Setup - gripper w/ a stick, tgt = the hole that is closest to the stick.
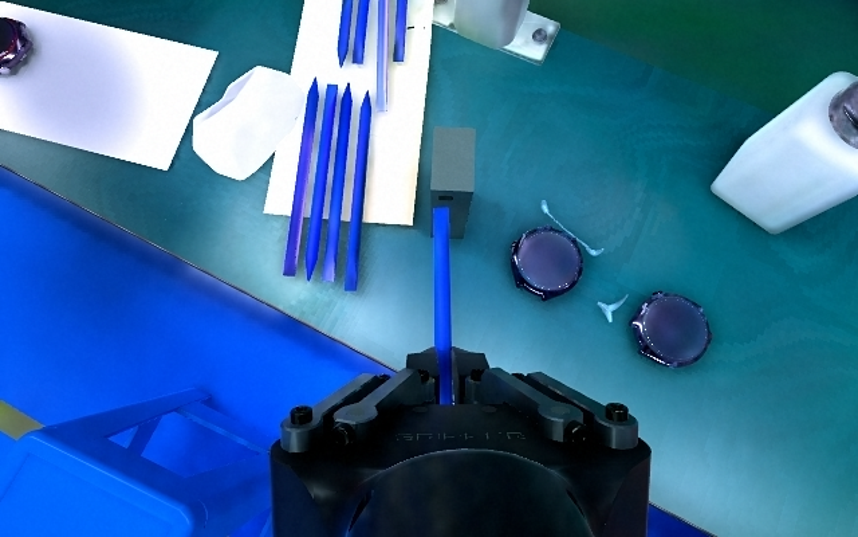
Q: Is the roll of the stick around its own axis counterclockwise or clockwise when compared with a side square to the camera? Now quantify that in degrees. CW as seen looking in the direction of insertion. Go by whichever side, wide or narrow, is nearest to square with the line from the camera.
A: Can't tell exactly from this view: somewhere between 0 degrees and 41 degrees counterclockwise. I'd look again from closer, or from another side.

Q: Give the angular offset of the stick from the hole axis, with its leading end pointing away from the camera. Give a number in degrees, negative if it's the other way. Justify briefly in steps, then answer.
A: If it were straight, the stick would be seen about 68° from end-on
It's seen about 63° from end-on
Its tail end leans 68 - 63 = 5° toward the camera, so its leading end points away from the camera
So: +5

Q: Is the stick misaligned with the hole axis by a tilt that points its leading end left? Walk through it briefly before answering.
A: Leading end at [441, 207]
50 mm back along its center line: [442, 298]
If it were straight, that would be at [436, 299]
The difference has a component of 5.4 px right
At about 1.99 px/mm, that's 5.4 / 1.99 = 2.7 mm
Its tail end leans asin(2.7 / 50) = 3° that way, so its leading end points left
So: yes

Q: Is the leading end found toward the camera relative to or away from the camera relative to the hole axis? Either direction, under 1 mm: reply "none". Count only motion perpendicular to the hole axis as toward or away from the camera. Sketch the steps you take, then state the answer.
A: Leading end at [441, 207], hole at [444, 198]
Gap along the axis ≈ 8.4 mm
Pushed straight in, it lands at [441, 193]
Its miss has a component of 4.6 px toward the camera
Scale that way ≈ 0.75 px/mm
Offset = 4.6 / 0.75 = 6.1 mm
So: toward

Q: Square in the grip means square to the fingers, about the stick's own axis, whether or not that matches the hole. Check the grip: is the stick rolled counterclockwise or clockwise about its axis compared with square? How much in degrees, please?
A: Can't tell exactly from this view: probably between 13 degrees clockwise and 27 degrees counterclockwise. A closer look or another angle would help.

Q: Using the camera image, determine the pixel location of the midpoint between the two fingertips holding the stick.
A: [442, 351]

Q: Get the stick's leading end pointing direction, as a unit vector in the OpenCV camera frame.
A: [0.00, -0.94, 0.33]

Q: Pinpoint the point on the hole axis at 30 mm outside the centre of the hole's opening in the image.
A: [442, 250]
